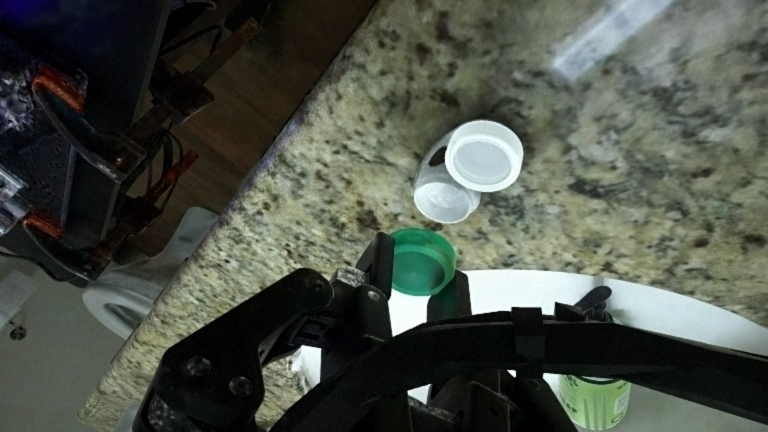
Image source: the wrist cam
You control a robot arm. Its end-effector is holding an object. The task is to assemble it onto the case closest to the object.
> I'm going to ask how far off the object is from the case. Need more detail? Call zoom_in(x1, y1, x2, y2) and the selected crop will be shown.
zoom_in(330, 120, 520, 310)
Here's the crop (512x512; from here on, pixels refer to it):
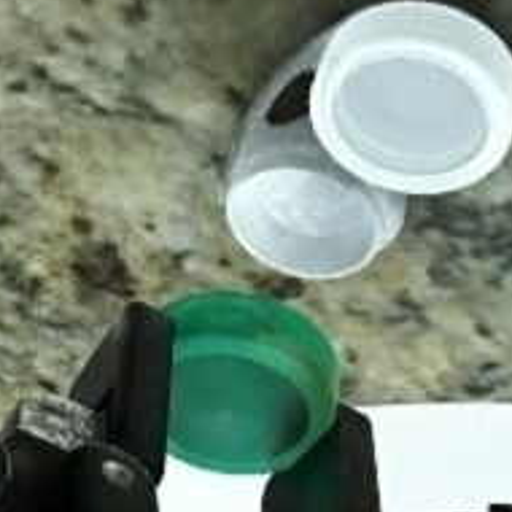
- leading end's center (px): (236, 364)
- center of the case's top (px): (302, 223)
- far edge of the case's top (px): (284, 274)
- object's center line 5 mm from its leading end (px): (231, 389)
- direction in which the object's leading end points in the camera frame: [0.17, -0.67, 0.72]
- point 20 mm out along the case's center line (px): (273, 309)
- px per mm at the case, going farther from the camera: 4.1
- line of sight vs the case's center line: 46.0°
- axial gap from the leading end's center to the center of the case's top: 37 mm
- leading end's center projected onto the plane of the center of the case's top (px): (294, 196)
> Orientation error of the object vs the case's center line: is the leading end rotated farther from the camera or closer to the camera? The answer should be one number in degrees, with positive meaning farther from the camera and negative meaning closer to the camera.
5.2
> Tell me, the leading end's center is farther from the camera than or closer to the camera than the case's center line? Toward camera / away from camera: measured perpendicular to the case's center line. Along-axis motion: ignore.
closer
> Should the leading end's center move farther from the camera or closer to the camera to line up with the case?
farther
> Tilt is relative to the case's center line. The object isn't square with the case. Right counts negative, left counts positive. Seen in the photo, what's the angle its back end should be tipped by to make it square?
6.6°
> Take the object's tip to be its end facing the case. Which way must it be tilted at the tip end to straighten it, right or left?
right
